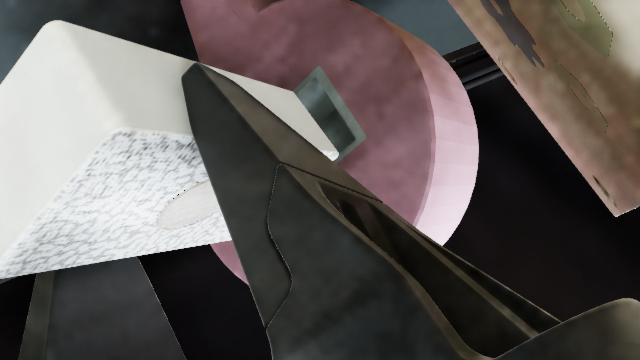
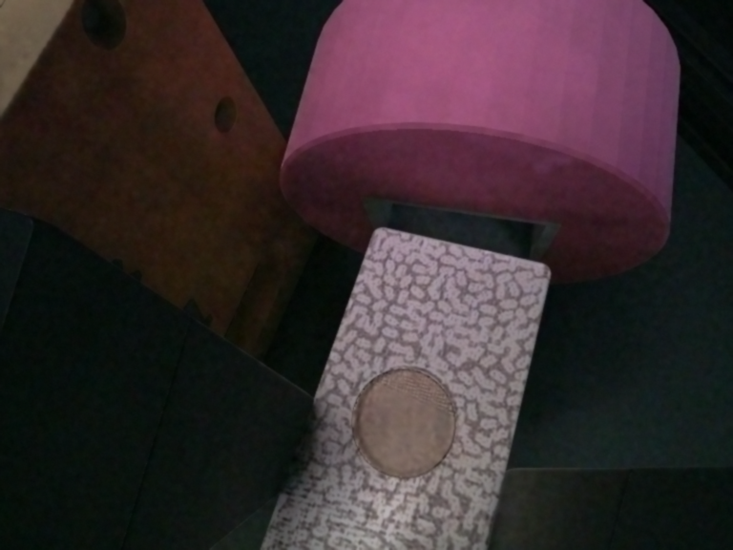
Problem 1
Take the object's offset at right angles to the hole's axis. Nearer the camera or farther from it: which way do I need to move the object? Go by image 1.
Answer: Farther from it.

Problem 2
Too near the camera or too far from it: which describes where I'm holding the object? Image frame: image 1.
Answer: Too near the camera.

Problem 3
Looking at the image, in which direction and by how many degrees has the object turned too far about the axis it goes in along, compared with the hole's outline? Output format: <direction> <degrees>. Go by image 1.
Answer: counterclockwise 3

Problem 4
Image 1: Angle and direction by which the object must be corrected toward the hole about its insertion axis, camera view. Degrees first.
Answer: 3° clockwise

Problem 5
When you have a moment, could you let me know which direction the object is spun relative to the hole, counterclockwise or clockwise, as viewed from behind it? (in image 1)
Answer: Counterclockwise

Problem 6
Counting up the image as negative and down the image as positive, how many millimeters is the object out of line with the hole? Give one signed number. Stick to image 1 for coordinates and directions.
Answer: +5.1 mm

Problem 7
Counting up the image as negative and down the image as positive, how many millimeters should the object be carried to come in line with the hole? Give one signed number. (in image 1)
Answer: -5.1 mm

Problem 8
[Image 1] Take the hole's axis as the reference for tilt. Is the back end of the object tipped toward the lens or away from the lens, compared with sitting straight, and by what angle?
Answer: Toward the lens, 7°

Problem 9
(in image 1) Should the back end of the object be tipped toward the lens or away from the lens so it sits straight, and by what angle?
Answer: Away from the lens, 7°
